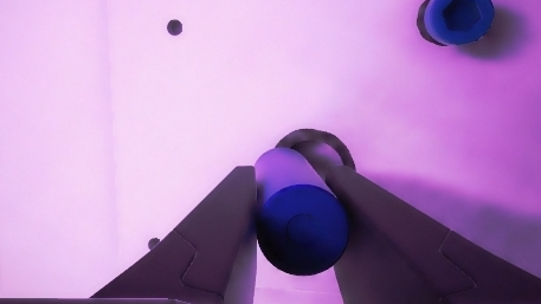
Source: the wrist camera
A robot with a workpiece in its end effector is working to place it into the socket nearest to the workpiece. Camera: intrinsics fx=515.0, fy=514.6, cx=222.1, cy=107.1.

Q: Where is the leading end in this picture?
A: [281, 176]
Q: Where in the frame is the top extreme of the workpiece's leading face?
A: [281, 146]
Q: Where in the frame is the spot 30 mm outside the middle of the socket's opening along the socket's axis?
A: [303, 205]
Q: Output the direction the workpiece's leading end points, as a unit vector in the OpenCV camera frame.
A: [0.04, -0.05, 1.00]
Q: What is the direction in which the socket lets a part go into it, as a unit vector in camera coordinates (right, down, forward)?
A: [0.22, -0.11, 0.97]
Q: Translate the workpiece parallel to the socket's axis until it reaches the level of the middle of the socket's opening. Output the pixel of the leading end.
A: [282, 175]
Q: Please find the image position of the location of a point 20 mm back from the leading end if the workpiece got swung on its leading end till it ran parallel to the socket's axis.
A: [271, 198]
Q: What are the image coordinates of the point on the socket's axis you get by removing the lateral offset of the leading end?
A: [311, 173]
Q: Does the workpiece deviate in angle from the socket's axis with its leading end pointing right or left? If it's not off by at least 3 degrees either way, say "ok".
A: Left
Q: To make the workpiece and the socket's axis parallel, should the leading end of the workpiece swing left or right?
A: Right
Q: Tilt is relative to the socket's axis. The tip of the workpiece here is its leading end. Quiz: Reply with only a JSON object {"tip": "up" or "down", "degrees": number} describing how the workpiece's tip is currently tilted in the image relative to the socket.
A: {"tip": "down", "degrees": 4}
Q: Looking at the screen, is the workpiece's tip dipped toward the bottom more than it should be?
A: Yes
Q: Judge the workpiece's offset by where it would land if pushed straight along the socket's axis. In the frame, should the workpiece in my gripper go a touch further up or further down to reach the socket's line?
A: up
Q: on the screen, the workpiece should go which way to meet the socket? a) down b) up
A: b
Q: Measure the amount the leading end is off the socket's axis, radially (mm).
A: 7.7
